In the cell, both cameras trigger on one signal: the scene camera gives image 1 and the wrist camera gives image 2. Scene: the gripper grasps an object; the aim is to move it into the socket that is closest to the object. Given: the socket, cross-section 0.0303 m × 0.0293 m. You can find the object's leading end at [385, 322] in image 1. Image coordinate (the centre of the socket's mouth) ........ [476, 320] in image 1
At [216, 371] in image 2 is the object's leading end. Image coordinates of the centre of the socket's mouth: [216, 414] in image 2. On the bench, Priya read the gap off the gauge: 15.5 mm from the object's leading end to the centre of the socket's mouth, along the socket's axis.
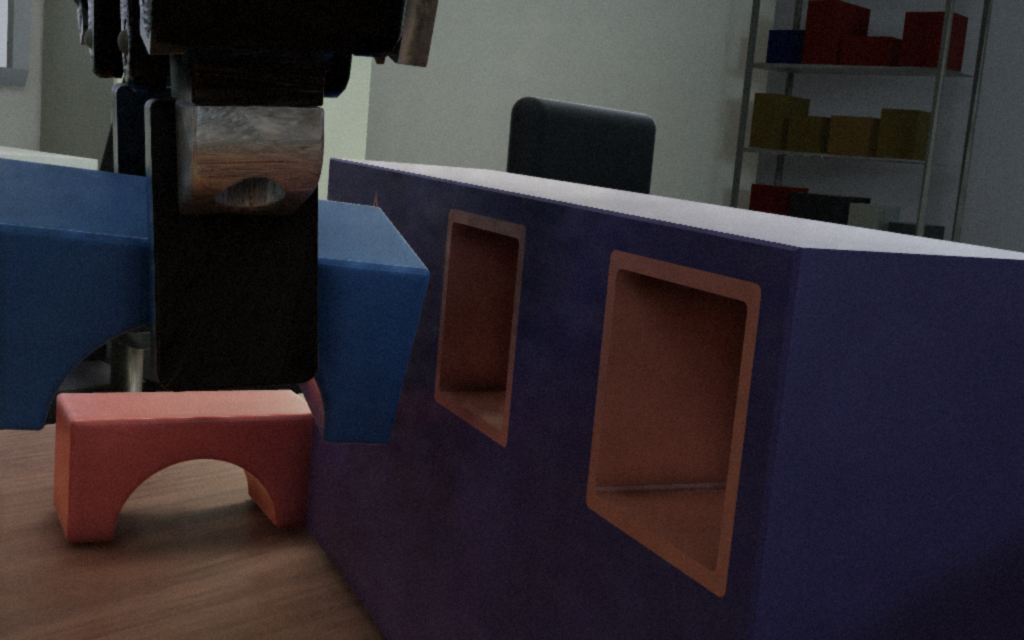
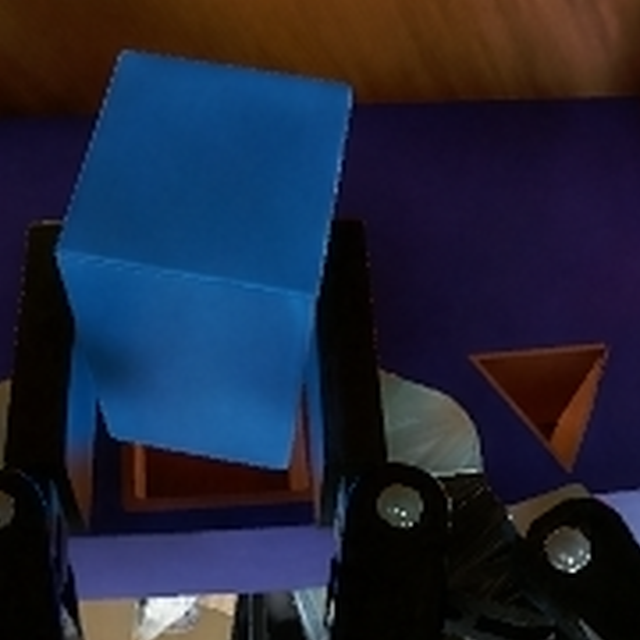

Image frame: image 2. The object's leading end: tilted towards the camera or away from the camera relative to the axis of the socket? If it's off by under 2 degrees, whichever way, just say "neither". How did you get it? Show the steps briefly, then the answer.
If it were straight, the object would be seen about 27° from end-on
It's seen about 23° from end-on
Its back end leans 27 - 23 = 4° towards the camera, so its leading end points away from the camera
So: Away
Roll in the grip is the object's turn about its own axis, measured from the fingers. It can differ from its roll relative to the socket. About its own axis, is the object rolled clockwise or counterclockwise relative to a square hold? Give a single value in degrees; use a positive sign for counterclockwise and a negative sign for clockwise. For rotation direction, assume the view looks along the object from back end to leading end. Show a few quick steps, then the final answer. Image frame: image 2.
Across its leading end, its midline runs from [130, 355] to [303, 387]
Square in the fingers, that would run from [127, 372] to [304, 369]
So it's rolled about 12° clockwise
So: -12
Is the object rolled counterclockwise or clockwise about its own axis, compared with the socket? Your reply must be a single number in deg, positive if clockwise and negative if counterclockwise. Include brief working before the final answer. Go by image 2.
Across its leading end, its midline runs from [130, 355] to [303, 387]
Matched to the socket, that would run from [127, 376] to [304, 366]
So it's rolled about 15° clockwise
So: 15
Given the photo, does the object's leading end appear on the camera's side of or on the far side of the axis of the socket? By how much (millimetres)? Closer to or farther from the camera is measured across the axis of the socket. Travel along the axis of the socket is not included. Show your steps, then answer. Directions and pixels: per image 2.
Image 2: leading end at [216, 371], socket at [216, 414]
Image 1: leading end at [385, 322], socket at [476, 320]
Let g be the gap along the axis, d the offset away from image 2's camera, and s the offset to the right in image 2
s ≈ -0.1 mm
In image 2 it looks 6.9 mm out along the axis: 0.41 g + 0.91 d = 6.9
In image 1 it looks 14.4 mm out along the axis: 0.93 g + 0.08 d + 0.36 s = 14.4
Solving: g = 15.5 mm, d = 0.6 mm
So: Far side, 0.6 mm
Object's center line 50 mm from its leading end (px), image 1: [51, 292]
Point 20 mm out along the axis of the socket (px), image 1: [358, 318]
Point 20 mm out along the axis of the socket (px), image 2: [216, 362]
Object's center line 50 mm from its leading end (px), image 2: [210, 211]
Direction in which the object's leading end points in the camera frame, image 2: [-0.01, 0.55, 0.84]
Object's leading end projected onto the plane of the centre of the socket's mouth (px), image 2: [216, 411]
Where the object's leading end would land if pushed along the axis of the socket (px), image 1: [475, 324]
